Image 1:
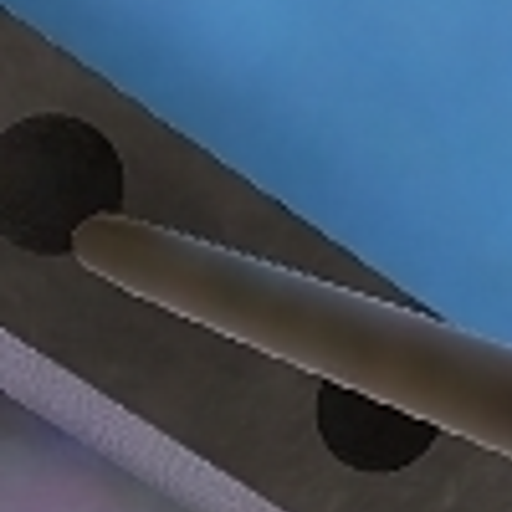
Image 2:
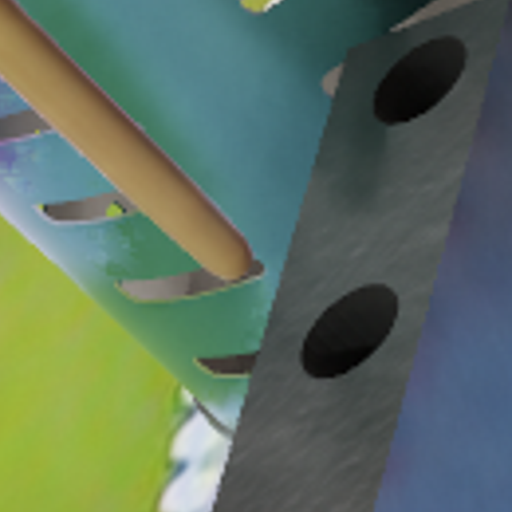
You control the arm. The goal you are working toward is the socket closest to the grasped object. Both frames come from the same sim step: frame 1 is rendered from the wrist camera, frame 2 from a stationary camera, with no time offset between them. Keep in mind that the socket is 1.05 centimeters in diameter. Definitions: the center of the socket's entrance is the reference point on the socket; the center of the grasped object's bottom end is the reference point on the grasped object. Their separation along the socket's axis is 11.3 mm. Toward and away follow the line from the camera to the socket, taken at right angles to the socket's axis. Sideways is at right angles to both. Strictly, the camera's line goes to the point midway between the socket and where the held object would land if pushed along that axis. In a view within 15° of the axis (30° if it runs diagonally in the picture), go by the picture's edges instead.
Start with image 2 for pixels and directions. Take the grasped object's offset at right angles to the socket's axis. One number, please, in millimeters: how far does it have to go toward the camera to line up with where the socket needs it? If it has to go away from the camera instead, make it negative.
+1.3 mm
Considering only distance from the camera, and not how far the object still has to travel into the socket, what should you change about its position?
Move it closer to the camera
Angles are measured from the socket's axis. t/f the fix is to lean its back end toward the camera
true
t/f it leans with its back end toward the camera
false
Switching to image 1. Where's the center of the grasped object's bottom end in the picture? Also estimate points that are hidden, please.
(94, 239)
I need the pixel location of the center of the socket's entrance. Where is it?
(53, 184)
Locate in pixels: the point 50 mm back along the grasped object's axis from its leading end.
(338, 330)
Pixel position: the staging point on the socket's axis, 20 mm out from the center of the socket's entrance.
(151, 206)
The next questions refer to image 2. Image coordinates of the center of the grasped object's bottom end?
(243, 270)
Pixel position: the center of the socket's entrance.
(349, 331)
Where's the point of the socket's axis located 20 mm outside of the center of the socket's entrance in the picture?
(212, 188)
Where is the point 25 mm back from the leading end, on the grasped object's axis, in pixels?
(57, 84)
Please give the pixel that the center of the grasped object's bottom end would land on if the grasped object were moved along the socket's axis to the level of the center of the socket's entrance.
(319, 349)
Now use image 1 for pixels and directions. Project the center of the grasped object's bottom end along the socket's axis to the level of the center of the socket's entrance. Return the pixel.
(40, 225)
